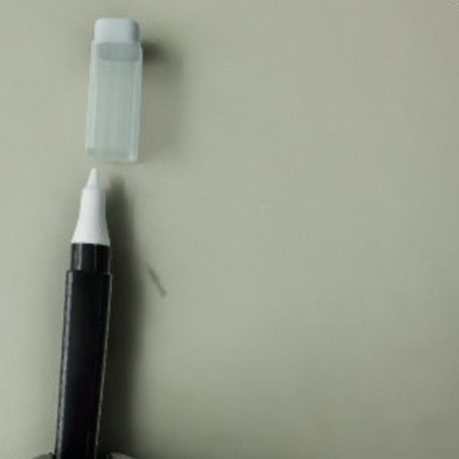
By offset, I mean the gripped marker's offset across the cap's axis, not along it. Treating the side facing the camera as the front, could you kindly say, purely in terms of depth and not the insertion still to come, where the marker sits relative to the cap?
Behind it
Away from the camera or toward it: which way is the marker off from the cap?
away
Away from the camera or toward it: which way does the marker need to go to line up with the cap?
toward
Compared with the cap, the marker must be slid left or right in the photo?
Right
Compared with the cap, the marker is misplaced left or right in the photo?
Left
